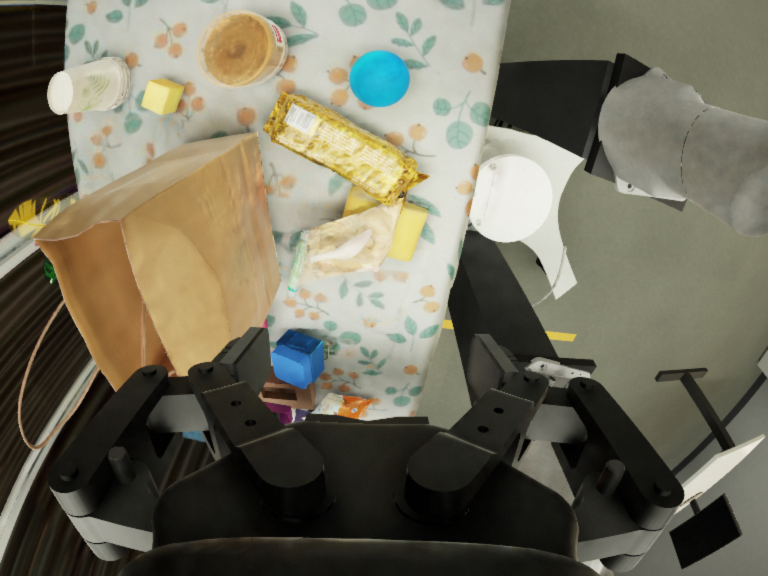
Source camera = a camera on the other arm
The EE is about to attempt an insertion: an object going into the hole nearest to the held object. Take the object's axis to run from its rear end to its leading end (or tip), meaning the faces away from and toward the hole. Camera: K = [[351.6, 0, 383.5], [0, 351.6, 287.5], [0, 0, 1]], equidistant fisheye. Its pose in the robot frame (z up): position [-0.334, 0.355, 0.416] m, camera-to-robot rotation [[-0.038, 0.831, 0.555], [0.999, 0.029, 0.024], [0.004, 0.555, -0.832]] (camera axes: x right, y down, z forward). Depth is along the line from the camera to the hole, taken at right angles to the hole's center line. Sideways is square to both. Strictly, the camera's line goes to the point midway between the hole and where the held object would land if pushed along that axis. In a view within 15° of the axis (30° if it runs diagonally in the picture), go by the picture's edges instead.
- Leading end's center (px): (274, 409)
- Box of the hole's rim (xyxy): [259, 386, 297, 400]
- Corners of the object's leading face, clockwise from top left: (255, 399), (291, 406), (293, 419), (258, 413)
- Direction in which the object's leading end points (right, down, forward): [0.08, -0.40, 0.91]
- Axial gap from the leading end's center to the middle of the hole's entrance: 35.6 mm
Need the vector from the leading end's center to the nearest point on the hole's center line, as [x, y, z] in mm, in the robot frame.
[-0.3, -0.2, 0.0]
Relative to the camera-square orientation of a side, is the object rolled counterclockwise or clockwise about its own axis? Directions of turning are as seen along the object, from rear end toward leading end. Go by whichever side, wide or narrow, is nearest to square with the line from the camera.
Counterclockwise
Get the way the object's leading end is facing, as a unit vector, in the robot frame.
[0.17, 0.09, -0.98]
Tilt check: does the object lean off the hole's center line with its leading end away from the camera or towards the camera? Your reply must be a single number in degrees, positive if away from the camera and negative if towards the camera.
8
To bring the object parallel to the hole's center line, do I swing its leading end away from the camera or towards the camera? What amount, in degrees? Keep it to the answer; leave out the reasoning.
8 degrees towards
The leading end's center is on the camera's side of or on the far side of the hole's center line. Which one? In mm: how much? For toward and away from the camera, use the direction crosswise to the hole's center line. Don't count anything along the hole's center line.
Unclear from this view: somewhere between 8.0 mm to the camera's side and 5.0 mm to the far side. I'd look again from closer, or from another side.
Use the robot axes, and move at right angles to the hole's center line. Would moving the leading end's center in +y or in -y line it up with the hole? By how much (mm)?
0.2 mm -y
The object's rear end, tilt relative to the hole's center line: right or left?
Left
